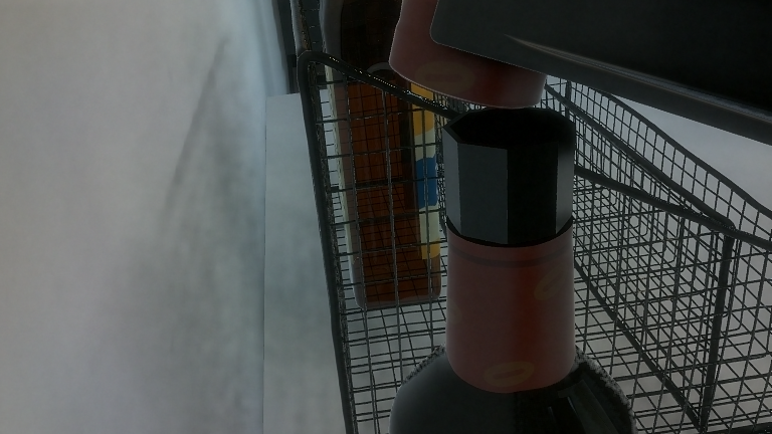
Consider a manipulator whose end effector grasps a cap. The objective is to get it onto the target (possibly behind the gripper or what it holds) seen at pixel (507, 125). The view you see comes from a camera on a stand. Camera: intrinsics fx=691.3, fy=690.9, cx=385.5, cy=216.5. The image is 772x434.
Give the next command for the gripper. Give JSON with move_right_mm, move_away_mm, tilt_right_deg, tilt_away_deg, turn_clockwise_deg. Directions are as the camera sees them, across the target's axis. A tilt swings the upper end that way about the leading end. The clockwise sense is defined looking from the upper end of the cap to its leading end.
{"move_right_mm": 9.2, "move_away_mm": -2.2, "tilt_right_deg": -18, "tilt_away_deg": -4, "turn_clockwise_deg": 0}

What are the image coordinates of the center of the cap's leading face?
(461, 86)

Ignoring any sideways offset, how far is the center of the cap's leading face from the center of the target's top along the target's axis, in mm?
8.0 mm

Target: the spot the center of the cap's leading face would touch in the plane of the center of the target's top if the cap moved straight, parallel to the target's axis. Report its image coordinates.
(463, 123)

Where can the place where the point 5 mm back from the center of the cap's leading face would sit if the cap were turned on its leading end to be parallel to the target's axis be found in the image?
(460, 62)
